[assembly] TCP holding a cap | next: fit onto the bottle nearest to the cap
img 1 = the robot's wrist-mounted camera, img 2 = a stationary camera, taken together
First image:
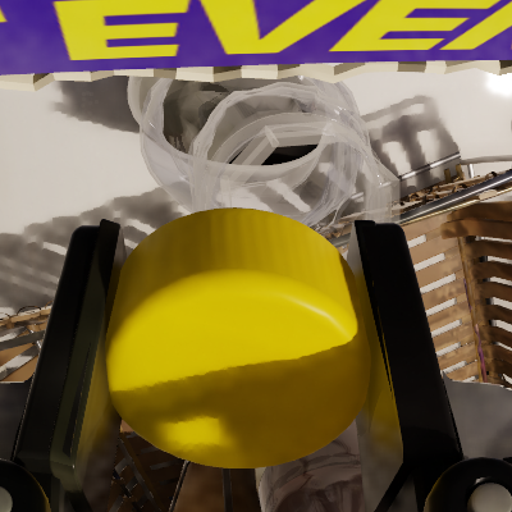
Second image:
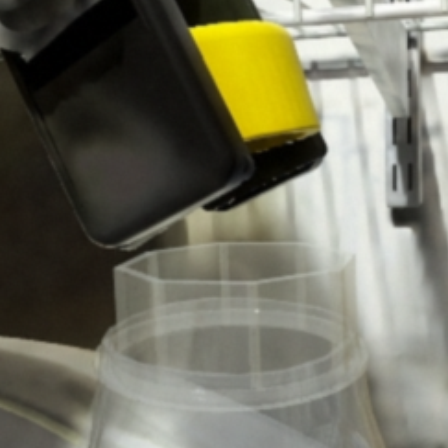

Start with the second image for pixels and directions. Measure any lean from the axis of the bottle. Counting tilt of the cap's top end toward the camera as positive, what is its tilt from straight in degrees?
-8.1°
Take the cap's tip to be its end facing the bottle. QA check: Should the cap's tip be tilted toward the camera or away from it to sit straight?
The tip should be tilted 8.1° away from the camera.
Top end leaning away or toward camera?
away
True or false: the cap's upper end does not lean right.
true
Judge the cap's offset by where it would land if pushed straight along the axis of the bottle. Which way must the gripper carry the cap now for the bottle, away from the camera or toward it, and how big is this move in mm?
Toward the camera, 15.2 mm.
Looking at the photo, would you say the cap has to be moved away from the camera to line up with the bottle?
No
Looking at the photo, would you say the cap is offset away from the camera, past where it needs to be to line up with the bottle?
Yes
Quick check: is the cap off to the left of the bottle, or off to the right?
It's off to the left.
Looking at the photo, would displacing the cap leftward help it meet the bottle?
No
